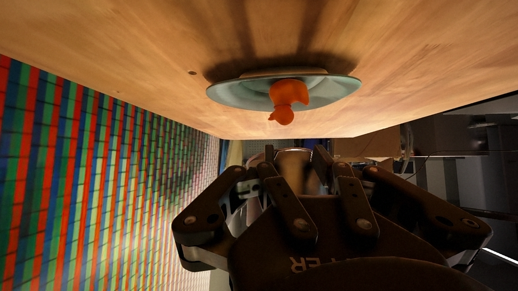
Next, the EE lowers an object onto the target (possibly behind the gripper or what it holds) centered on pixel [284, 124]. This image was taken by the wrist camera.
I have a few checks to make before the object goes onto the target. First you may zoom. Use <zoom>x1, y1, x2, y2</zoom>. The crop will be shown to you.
<zoom>240, 90, 350, 200</zoom>
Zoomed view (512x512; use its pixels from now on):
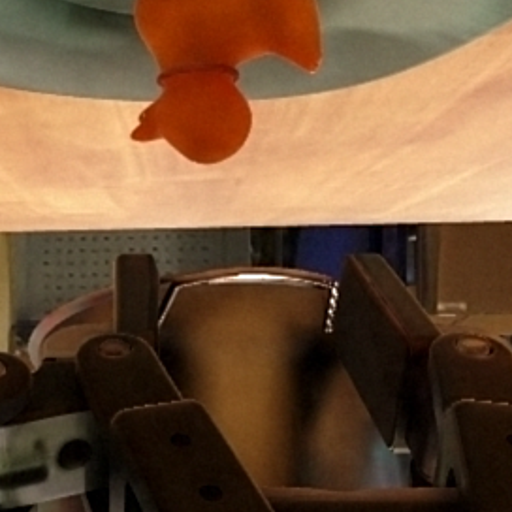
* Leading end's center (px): (212, 348)
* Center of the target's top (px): (207, 159)
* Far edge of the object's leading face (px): (216, 403)
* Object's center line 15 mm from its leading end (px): (216, 404)
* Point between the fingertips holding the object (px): (243, 295)
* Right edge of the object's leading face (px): (405, 339)
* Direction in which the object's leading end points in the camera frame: [0.00, -0.89, 0.45]
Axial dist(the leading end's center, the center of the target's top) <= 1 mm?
No
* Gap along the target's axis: 49.6 mm
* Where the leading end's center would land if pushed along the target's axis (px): (208, 160)
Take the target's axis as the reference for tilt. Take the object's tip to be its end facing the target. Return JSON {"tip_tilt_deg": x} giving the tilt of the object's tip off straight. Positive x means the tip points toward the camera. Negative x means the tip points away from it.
{"tip_tilt_deg": -22}
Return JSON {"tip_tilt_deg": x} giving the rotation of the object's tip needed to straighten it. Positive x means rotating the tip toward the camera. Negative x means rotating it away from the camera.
{"tip_tilt_deg": 22}
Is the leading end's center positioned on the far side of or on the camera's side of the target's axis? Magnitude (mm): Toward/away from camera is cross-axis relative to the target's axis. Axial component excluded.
Can't tell exactly from this view: somewhere between 8.0 mm to the camera's side and 3.0 mm to the far side. I'd look again from closer, or from another side.
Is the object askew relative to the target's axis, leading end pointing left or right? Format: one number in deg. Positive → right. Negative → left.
-2
